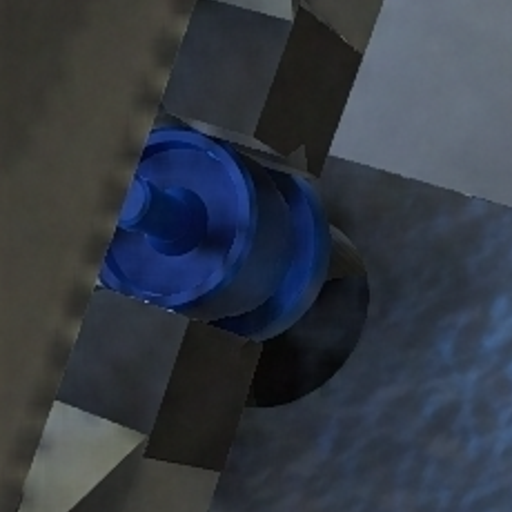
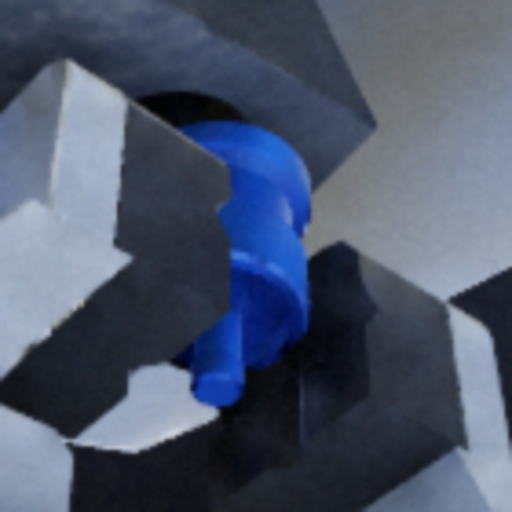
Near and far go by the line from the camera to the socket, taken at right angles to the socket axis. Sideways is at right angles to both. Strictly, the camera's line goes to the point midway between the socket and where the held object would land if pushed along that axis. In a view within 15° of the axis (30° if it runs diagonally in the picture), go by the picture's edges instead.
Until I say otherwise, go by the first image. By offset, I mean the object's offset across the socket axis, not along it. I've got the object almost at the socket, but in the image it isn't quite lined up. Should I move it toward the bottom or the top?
bottom

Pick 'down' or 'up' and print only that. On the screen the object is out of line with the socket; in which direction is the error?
up

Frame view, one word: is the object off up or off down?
up

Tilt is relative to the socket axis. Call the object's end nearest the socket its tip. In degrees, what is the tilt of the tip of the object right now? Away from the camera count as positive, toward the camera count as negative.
+12°

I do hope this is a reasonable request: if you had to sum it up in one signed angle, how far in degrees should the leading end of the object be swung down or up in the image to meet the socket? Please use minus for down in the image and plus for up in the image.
-7°

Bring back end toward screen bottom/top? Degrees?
Toward screen top, 7°

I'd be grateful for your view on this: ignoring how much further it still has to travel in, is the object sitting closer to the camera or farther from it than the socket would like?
farther

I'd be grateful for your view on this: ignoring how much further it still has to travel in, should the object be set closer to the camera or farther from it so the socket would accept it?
closer
